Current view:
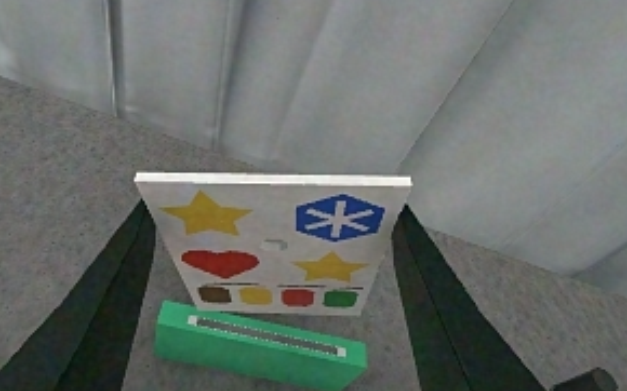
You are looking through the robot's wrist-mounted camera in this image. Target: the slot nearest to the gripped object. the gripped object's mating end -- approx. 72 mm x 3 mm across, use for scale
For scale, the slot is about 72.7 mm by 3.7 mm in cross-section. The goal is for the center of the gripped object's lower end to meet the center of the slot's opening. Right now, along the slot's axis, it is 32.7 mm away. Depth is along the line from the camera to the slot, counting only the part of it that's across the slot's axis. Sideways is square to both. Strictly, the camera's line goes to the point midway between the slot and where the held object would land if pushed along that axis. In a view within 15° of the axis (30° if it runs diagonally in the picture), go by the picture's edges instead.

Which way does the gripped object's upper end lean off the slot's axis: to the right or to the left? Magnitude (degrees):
left, 10°

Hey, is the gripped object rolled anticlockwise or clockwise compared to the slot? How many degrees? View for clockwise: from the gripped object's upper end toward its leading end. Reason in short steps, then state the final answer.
Across its leading end, its midline runs from [198, 307] to [358, 312]
Matched to the slot, that would run from [200, 300] to [359, 319]
So it's rolled about 5° anticlockwise
=> anticlockwise, 5°

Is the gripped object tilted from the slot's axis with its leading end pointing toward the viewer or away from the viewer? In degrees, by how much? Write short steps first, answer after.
Leading end at [277, 310]
50 mm back along its center line: [275, 263]
If it were straight, that would be at [309, 254]
The difference has a component of 24.1 px toward the viewer
At about 2.4 px/mm, that's 24.1 / 2.4 = 10.0 mm
Its upper end leans asin(10.0 / 50) = 12° that way, so its leading end points away from the viewer
=> away, 12°

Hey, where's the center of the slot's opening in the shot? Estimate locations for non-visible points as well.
[267, 336]

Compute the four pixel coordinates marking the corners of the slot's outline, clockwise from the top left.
[197, 317], [337, 347], [337, 355], [195, 325]

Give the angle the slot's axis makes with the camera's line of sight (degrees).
23°

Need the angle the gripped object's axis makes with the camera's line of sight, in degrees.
18°

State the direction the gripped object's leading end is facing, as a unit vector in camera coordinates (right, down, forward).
[0.04, 0.66, 0.75]

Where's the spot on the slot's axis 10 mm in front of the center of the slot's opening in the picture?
[272, 328]

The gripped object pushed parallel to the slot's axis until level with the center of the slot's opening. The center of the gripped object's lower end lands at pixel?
[262, 336]
